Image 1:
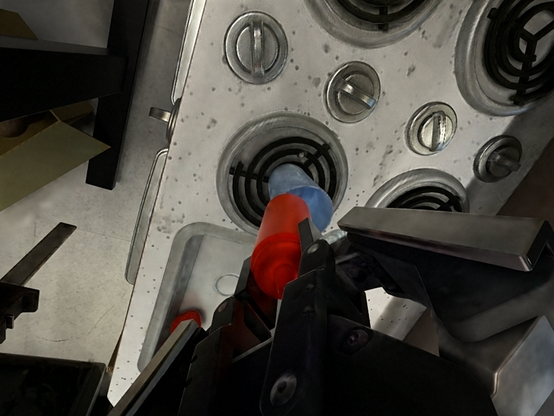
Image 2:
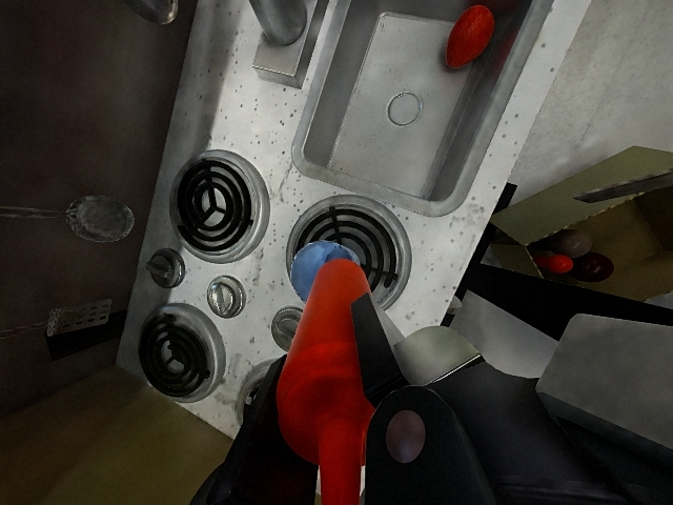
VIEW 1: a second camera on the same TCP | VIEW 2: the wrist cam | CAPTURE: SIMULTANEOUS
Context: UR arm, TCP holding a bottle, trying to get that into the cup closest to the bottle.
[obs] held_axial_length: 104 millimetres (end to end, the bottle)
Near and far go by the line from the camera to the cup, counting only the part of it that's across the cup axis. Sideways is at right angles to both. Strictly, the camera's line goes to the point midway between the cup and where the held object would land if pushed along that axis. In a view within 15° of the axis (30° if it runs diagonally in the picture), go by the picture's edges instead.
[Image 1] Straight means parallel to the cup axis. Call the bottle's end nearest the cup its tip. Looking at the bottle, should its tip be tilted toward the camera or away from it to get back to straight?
toward
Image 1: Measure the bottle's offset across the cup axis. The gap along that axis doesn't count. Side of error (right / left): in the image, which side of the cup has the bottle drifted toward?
Left
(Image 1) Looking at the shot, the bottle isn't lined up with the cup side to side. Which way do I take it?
Right
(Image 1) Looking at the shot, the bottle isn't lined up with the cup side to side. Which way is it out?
Left
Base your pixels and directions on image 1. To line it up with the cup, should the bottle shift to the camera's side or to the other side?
the other side
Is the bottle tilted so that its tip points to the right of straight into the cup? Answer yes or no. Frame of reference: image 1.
yes
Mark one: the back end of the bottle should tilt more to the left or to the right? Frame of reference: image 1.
right
